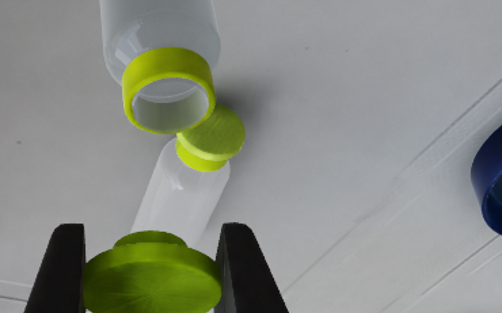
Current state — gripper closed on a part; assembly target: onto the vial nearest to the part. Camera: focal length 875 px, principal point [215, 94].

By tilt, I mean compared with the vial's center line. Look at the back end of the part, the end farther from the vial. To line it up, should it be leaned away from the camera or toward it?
Toward it
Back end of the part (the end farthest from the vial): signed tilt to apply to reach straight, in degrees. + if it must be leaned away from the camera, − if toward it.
-4°
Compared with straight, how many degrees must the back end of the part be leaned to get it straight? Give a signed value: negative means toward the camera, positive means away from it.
-4°
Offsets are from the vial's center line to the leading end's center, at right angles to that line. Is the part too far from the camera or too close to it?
Too close to the camera, by 6 mm.
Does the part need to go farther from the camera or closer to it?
Farther from the camera, by 6 mm.
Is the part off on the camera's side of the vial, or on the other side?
the camera's side
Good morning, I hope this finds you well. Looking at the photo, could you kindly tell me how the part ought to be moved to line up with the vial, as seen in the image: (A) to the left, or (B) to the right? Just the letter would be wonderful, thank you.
B
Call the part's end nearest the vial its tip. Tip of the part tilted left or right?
Right
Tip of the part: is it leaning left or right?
Right.
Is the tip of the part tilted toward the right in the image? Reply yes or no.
yes
